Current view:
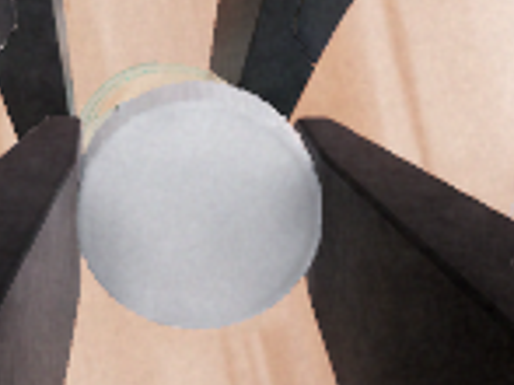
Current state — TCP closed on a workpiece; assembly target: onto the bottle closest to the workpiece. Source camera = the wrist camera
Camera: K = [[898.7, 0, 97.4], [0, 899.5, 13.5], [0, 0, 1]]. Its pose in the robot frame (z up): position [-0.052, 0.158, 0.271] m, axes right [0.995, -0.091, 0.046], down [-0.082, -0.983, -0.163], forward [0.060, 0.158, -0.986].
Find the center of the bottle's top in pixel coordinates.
[172, 157]
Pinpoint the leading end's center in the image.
[193, 193]
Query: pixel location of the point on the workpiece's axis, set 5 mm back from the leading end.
[197, 212]
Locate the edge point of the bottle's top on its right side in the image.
[266, 157]
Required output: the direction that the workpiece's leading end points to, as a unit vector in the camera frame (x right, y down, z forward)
[0.03, -0.22, 0.98]
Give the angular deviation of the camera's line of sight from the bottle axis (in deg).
7
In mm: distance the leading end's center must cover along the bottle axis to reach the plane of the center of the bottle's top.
Unclear when looking along the axis: about 0 to 12 mm. A look from the side would help.
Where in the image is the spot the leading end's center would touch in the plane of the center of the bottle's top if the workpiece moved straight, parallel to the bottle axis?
[182, 190]
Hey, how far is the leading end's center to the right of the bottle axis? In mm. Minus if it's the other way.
+1
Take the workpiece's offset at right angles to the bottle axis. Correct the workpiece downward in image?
No
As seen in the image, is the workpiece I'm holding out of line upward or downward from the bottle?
downward
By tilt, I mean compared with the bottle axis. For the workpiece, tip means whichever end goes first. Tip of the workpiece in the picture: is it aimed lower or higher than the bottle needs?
higher
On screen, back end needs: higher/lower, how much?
Higher, 22°
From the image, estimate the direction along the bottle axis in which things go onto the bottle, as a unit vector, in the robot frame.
[0.00, 0.00, -1.00]
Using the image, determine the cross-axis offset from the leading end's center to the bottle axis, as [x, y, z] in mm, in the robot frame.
[-0.8, 4.1, 0.0]
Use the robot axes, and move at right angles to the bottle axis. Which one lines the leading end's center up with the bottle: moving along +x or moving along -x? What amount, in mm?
1 mm -x
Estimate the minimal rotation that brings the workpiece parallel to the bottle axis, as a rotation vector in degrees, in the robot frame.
[-22, 6, 0]
